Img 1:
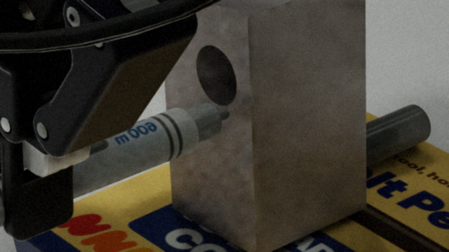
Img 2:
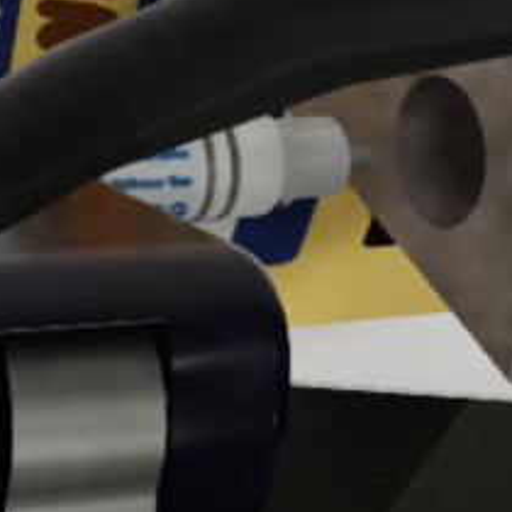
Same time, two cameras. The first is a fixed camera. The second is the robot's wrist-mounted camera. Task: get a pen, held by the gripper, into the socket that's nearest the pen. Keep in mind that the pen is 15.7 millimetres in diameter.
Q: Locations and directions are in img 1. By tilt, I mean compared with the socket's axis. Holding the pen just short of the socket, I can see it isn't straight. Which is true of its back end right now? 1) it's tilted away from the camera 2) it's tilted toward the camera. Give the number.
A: 2
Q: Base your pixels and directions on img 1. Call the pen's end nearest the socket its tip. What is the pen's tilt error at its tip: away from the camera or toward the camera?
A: The tip is off by 1.5° away from the camera.
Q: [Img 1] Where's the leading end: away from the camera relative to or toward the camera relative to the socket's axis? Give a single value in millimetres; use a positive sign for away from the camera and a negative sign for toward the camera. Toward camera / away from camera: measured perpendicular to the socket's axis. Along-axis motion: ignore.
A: -1
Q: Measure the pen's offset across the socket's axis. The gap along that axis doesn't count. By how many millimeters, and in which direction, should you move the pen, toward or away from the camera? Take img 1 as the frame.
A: 1 mm away from the camera
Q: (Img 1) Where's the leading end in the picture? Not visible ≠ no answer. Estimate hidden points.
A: (228, 112)
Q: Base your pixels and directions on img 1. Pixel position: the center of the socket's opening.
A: (216, 75)
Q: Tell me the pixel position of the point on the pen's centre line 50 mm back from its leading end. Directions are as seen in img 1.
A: (109, 158)
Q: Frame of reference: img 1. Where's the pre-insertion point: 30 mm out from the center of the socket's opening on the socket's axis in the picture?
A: (145, 102)
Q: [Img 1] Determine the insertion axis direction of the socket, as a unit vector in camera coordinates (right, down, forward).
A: [0.77, -0.31, 0.56]
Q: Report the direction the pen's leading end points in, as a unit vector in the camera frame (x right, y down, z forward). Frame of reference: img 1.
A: [0.76, -0.29, 0.58]
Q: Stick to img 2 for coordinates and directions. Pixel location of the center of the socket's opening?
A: (437, 151)
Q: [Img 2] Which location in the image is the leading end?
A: (375, 153)
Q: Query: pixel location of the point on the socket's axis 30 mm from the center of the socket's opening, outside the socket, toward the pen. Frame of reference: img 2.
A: (242, 155)
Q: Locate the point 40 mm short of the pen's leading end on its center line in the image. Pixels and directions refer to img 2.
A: (126, 167)
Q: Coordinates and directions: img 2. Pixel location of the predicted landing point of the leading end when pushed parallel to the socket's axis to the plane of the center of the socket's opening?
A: (385, 153)
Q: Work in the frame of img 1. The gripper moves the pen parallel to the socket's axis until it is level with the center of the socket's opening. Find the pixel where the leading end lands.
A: (231, 111)
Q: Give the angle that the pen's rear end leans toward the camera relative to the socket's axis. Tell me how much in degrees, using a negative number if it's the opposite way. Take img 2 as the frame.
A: 0.3
